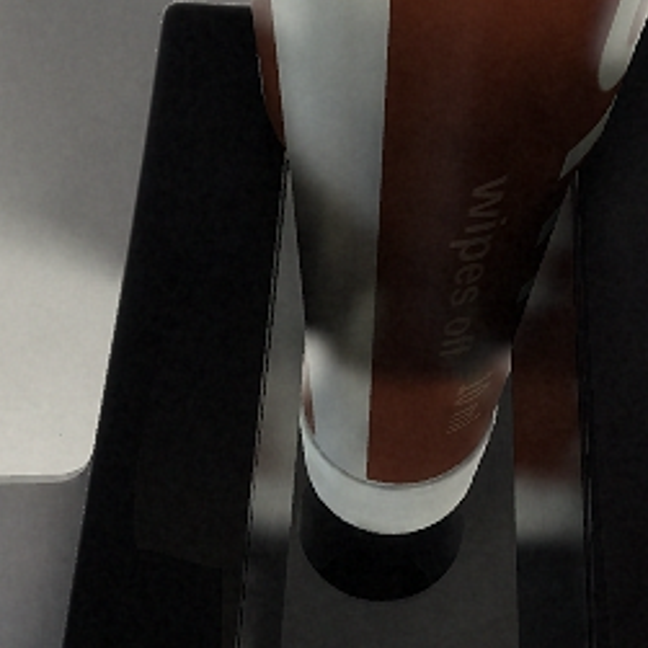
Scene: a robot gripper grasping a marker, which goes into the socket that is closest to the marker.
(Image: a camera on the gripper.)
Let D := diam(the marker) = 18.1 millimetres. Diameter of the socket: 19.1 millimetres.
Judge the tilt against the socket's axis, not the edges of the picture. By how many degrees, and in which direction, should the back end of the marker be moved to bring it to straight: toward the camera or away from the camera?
6°, away from the camera
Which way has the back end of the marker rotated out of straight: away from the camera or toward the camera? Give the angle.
Toward the camera, 6°
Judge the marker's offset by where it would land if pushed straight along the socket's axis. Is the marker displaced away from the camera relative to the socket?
Yes
